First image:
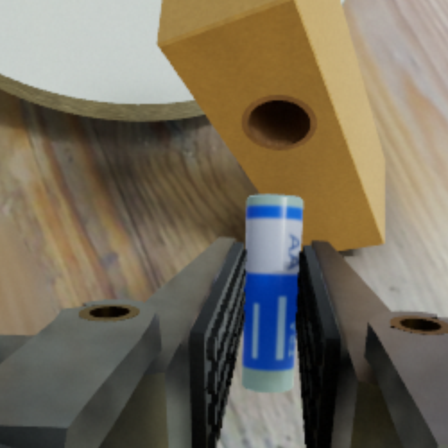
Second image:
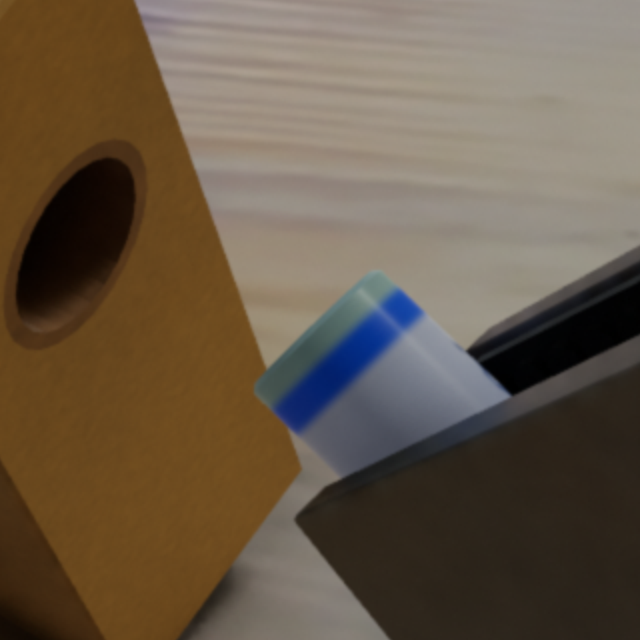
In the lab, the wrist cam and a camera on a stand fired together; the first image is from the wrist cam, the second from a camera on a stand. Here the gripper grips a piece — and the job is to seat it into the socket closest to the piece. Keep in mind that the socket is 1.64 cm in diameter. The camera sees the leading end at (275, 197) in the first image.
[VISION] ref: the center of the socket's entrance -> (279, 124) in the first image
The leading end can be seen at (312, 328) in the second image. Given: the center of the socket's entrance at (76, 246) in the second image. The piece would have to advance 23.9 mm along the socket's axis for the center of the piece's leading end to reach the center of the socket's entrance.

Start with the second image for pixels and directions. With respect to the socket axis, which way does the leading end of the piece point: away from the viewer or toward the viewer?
toward

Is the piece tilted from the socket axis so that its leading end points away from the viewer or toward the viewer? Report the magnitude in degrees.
20.8° toward
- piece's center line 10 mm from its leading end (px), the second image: (402, 415)

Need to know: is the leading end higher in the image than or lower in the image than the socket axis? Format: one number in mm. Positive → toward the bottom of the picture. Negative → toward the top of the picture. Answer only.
-2.5

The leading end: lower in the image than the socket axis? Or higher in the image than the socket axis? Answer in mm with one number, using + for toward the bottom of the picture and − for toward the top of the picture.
-2.5
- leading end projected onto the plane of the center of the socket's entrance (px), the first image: (279, 114)
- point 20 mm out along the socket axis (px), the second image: (268, 341)

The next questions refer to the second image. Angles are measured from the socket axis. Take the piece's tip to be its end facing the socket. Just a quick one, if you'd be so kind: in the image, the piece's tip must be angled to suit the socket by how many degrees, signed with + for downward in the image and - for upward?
+17.9°
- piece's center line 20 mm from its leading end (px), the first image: (271, 280)
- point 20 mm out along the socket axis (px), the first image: (275, 192)
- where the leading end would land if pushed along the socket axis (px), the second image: (77, 214)

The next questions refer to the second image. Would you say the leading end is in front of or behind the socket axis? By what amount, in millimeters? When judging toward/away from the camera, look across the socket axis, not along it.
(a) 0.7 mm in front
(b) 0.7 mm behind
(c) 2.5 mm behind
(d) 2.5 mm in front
d

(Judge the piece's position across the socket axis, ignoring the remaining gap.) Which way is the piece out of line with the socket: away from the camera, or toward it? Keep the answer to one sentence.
It is out of line toward the camera.

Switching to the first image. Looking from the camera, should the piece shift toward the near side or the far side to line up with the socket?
Far side

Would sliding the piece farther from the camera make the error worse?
No
